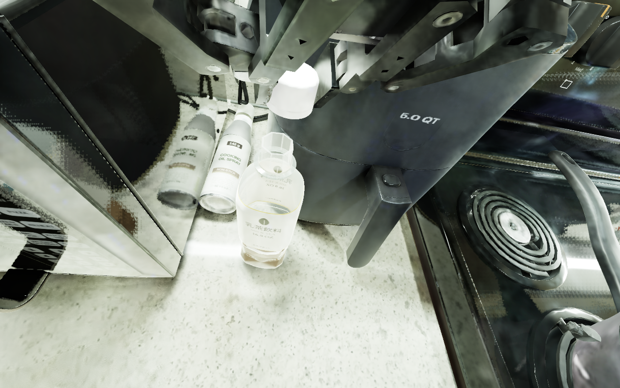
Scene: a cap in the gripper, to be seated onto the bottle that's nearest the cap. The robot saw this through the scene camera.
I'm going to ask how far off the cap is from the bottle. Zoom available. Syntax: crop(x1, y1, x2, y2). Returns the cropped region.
crop(210, 40, 340, 170)
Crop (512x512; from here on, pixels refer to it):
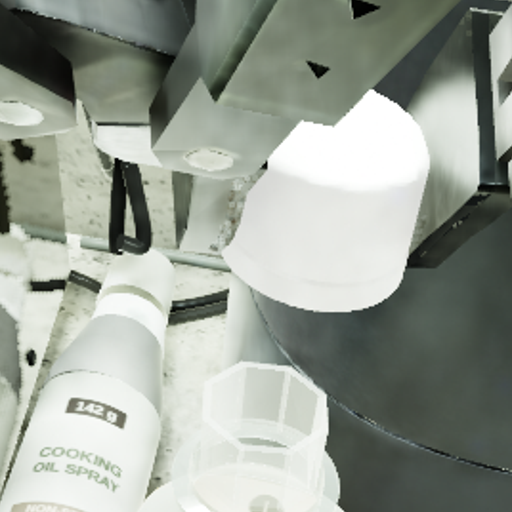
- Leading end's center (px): (311,250)
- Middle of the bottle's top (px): (266,406)
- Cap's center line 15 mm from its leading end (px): (328,159)
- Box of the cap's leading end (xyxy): [216, 192, 402, 313]
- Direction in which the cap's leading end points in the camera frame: [-0.23, 0.54, 0.81]

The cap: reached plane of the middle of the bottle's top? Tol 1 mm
No
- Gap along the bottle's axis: 31 mm
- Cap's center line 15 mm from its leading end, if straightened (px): (325,158)
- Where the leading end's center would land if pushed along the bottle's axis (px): (289,395)

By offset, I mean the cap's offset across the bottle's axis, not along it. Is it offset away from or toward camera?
Away

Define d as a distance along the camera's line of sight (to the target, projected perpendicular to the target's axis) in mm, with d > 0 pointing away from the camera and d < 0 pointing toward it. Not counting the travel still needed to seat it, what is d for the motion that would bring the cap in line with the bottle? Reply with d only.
-4

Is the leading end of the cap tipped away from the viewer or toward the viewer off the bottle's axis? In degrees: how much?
0°
